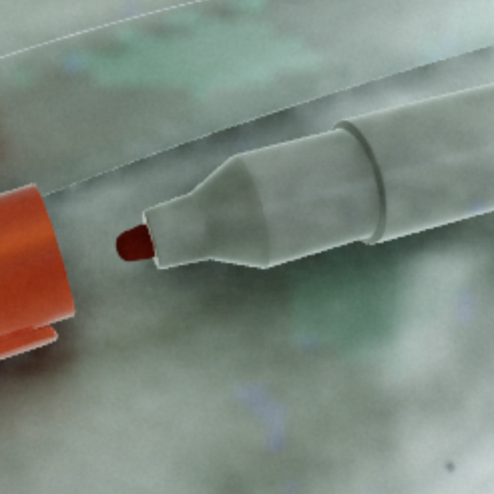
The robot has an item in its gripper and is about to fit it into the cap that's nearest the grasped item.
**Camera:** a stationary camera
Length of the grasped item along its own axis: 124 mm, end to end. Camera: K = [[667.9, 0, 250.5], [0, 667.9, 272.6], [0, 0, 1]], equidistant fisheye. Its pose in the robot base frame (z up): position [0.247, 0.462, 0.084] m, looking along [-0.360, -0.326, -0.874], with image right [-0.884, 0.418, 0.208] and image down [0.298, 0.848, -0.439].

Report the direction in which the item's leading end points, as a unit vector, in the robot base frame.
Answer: [0.99, -0.08, -0.12]

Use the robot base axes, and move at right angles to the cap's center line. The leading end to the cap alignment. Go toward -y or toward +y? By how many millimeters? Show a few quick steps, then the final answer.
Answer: Move toward the bottom of the picture ≈ -2.2 mm, along [-0.01, 0.89, -0.45]
Move away from the viewer ≈ 2.6 mm, along [-0.01, -0.45, -0.89]
y: -2.2 × 0.89 + 2.6 × -0.45 = -3.1 mm
Answer: 3.1 mm -y

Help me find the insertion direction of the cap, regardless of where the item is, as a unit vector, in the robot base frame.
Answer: [1.00, 0.00, -0.01]

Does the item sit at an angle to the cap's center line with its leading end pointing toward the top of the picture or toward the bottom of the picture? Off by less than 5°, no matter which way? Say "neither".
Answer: neither

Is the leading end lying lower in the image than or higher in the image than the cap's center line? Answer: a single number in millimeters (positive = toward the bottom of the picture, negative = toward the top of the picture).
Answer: +2.2

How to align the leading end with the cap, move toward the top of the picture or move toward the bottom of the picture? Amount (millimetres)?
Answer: 2.2 mm up

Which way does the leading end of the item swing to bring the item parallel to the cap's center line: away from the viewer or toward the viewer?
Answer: toward

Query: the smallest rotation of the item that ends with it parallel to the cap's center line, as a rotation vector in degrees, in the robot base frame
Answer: [0, -6, 5]
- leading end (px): (116, 250)
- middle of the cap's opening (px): (52, 249)
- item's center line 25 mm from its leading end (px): (317, 193)
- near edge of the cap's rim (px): (58, 247)
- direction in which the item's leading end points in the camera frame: [-0.93, 0.28, -0.22]
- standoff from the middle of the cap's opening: 6.8 mm
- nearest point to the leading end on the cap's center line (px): (107, 232)
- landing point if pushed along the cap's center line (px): (60, 267)
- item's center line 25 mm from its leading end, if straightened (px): (305, 192)
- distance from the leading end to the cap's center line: 3.4 mm
